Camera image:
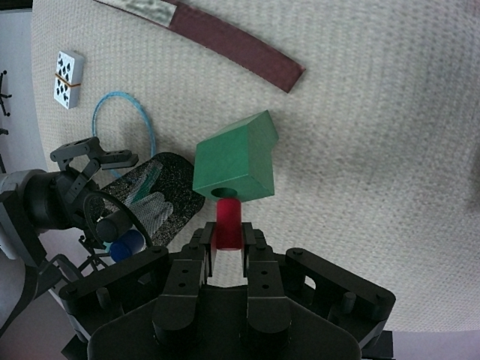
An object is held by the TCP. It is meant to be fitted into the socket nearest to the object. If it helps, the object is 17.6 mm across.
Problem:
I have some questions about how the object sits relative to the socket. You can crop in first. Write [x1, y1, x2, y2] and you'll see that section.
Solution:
[180, 160, 290, 270]
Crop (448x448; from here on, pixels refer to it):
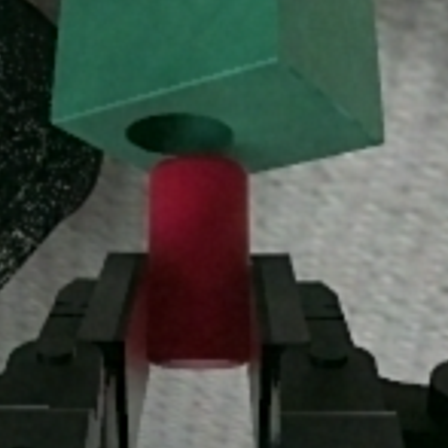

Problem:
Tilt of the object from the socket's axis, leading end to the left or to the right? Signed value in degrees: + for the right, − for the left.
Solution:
0

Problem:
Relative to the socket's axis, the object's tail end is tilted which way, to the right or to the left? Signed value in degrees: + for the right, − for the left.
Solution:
0

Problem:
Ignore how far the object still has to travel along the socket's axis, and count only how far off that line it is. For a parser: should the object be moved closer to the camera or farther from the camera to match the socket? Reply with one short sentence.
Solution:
It should be moved closer to the camera.

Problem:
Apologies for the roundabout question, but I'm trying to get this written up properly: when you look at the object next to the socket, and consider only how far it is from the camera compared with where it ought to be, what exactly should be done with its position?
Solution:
Move it closer to the camera

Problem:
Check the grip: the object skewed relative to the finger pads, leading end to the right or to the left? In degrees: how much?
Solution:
1° left
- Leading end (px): (198, 168)
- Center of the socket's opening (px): (179, 135)
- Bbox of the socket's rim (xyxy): [125, 113, 233, 155]
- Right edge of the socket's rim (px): (234, 136)
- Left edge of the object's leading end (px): (149, 168)
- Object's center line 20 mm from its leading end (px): (198, 279)
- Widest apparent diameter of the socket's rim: 109 px
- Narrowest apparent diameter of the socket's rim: 42 px
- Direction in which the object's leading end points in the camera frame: [-0.02, -0.91, 0.42]
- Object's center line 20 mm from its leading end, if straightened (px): (197, 278)
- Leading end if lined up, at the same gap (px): (179, 151)
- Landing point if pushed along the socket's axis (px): (199, 153)
